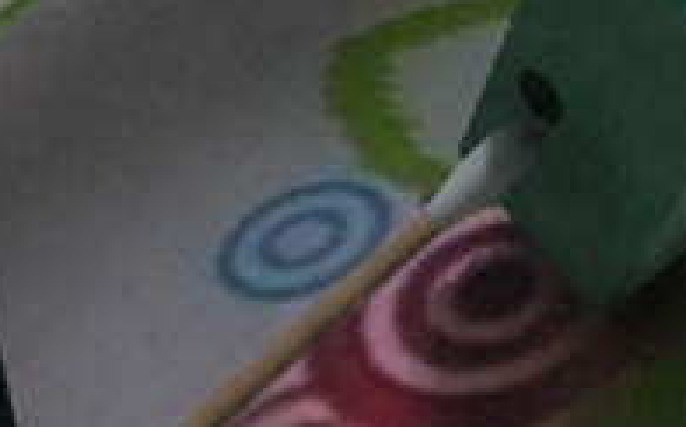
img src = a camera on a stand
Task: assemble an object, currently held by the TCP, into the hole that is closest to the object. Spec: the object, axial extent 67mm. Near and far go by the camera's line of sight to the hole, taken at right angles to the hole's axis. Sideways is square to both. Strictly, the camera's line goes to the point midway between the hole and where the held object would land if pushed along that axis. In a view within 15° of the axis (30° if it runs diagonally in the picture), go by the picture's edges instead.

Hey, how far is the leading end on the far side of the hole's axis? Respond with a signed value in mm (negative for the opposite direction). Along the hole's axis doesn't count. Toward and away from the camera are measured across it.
+1.6
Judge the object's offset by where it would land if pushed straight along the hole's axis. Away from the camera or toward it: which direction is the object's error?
Away from the camera.
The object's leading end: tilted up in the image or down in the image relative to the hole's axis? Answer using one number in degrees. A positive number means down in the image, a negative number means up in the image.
-6
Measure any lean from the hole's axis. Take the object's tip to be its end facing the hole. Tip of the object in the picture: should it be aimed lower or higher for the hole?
lower
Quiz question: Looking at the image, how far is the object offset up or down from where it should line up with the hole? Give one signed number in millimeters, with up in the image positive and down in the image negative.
-1.8 mm
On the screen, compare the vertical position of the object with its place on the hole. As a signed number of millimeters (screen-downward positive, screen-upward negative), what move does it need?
-1.8 mm
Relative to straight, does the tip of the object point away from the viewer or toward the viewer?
toward
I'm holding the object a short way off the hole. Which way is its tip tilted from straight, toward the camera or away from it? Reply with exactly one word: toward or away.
toward
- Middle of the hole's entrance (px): (541, 97)
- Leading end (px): (538, 126)
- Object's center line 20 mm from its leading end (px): (353, 291)
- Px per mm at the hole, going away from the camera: 6.0
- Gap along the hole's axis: 0.7 mm
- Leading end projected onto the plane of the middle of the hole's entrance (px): (545, 121)
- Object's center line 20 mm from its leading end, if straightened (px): (341, 264)
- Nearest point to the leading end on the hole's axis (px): (534, 102)
